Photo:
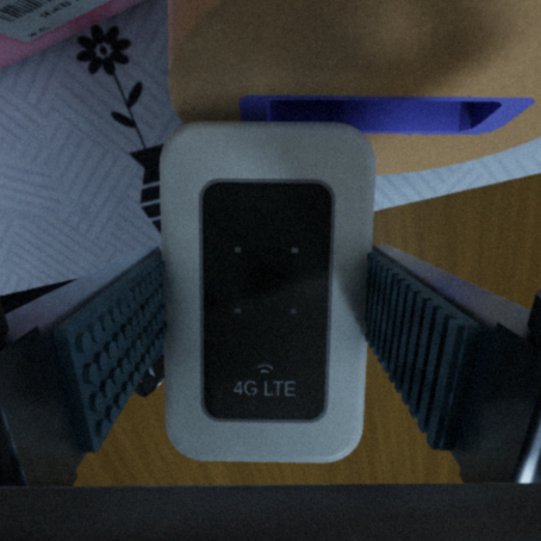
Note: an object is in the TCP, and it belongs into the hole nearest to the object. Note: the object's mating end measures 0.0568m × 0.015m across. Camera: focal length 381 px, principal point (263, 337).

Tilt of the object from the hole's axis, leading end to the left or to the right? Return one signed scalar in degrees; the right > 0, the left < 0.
0
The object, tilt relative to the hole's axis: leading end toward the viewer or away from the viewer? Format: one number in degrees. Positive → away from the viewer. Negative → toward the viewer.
-1
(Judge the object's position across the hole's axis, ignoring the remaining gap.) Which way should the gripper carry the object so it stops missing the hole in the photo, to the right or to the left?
It should carry it to the right.
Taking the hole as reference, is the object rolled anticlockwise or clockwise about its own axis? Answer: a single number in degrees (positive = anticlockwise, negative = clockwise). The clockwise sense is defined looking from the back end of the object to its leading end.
0
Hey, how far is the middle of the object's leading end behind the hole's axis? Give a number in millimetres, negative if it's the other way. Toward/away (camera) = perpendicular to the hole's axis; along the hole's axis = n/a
-4
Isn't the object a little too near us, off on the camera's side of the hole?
Yes
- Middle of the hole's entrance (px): (376, 116)
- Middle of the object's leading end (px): (267, 129)
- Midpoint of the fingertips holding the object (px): (265, 285)
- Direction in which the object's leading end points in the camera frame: [0.01, -0.99, -0.13]
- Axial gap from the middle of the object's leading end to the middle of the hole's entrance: 4 mm
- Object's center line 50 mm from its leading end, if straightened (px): (264, 314)
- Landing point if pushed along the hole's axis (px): (268, 114)
